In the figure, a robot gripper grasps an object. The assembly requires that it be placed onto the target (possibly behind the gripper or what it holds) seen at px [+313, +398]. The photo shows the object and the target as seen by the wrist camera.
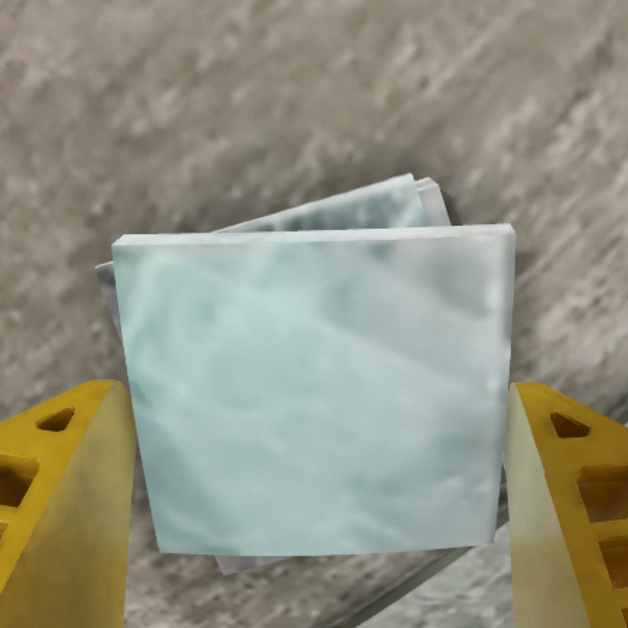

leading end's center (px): (317, 406)
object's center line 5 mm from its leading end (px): (314, 421)
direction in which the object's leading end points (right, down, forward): [0.05, -0.20, 0.98]
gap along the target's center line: 12 mm
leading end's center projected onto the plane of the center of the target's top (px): (315, 381)
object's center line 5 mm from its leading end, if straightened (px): (317, 419)

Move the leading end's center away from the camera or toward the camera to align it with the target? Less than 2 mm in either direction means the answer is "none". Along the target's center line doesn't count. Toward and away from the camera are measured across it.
away

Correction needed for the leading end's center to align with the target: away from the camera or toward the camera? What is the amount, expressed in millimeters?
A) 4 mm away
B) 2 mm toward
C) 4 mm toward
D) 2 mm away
A

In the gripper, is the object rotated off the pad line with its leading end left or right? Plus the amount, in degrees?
0 degrees

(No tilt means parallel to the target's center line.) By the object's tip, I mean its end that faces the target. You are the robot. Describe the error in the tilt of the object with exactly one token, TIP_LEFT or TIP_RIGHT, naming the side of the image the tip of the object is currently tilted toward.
TIP_RIGHT

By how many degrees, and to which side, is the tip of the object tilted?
6° to the right

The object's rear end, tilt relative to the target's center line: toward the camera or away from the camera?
away

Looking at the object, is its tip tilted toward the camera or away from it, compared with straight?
toward

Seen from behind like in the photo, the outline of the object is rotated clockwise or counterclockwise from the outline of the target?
clockwise

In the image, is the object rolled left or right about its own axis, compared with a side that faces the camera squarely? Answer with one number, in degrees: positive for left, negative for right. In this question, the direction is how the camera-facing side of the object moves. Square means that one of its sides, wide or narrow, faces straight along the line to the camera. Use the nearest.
11
